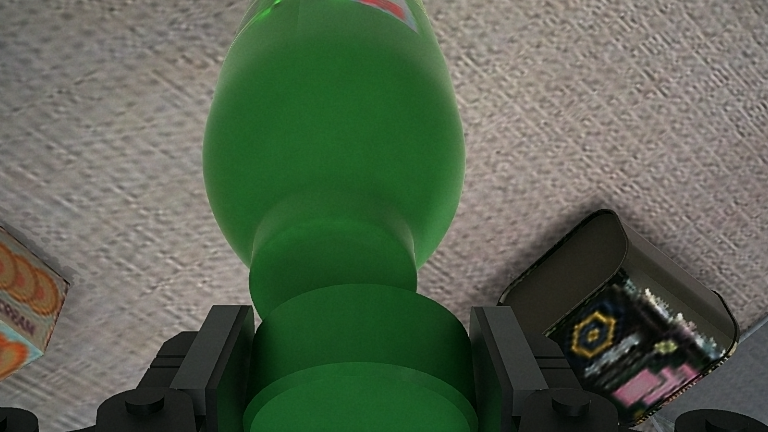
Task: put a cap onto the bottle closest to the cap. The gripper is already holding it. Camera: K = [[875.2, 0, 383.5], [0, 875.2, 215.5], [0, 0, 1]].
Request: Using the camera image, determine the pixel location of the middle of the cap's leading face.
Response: [361, 356]
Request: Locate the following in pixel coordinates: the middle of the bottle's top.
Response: [333, 292]
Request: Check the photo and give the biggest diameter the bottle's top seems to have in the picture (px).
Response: 166
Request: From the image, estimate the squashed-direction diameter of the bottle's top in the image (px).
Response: 129
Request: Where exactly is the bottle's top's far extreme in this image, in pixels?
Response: [334, 355]
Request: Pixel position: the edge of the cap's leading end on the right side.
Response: [471, 357]
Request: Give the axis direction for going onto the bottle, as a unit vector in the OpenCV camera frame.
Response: [-0.04, -0.55, 0.83]
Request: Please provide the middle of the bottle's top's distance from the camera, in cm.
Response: 17.6 cm
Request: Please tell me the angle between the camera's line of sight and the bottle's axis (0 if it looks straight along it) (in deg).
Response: 39
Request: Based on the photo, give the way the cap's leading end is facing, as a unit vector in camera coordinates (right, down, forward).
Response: [0.00, -0.70, 0.72]
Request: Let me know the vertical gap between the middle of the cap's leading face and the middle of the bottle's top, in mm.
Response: 18.5
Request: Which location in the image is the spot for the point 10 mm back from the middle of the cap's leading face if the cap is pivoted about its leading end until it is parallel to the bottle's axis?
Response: [362, 396]
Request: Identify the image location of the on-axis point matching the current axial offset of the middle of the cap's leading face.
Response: [332, 356]
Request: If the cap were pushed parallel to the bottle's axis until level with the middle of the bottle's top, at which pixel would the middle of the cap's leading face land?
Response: [360, 293]
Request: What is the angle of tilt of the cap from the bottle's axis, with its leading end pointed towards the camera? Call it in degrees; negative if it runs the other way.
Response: 11
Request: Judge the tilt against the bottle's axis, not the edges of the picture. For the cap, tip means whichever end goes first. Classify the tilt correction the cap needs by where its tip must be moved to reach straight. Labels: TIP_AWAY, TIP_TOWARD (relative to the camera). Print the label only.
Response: TIP_AWAY
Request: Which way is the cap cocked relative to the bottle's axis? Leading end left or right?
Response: Right
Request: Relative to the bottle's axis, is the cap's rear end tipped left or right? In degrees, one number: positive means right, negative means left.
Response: -2
